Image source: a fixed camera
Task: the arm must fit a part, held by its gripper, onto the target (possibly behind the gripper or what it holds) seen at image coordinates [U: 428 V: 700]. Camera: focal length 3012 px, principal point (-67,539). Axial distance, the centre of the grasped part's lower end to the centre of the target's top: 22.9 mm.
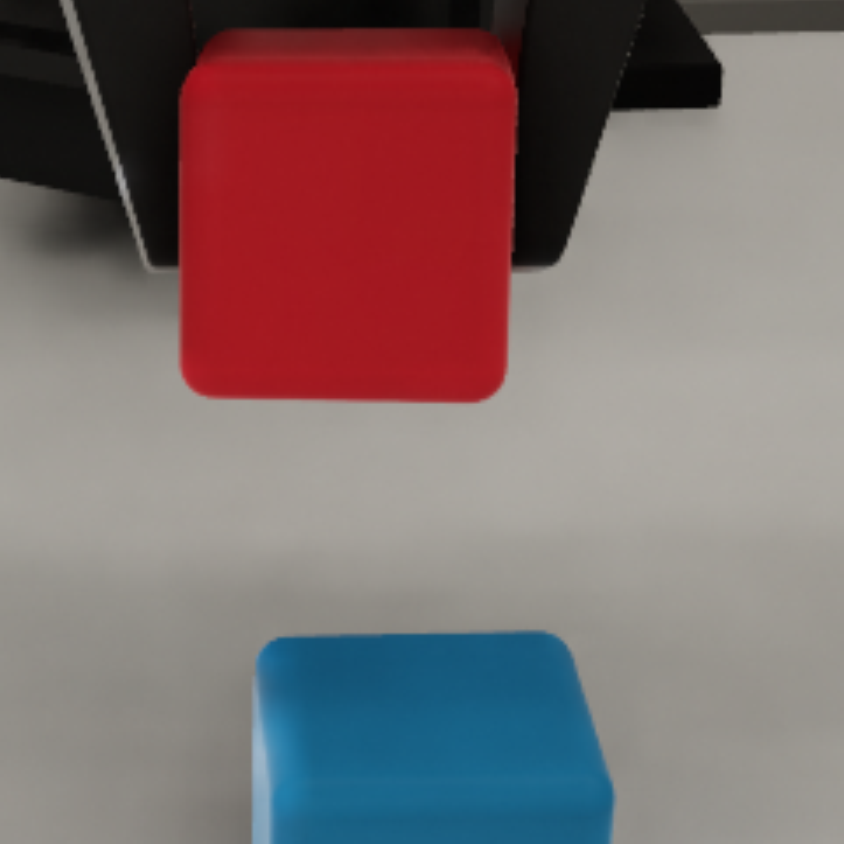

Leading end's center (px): (344,370)
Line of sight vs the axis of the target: 59.4 degrees
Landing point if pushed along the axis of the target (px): (338,618)
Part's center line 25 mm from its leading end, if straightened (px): (351,73)
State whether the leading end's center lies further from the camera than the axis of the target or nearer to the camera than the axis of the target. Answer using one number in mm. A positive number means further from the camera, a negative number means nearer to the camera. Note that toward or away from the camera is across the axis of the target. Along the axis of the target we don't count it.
13
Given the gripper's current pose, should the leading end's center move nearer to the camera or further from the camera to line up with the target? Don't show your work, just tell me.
Nearer
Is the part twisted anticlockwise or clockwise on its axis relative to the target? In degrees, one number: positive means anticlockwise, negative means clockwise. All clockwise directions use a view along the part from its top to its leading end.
-6.7
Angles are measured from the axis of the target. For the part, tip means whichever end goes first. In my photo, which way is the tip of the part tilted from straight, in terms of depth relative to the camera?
Toward the camera
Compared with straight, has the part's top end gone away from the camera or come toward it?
Away
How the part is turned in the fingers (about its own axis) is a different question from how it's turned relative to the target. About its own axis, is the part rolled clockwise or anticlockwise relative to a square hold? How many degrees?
Clockwise, 6.5 degrees
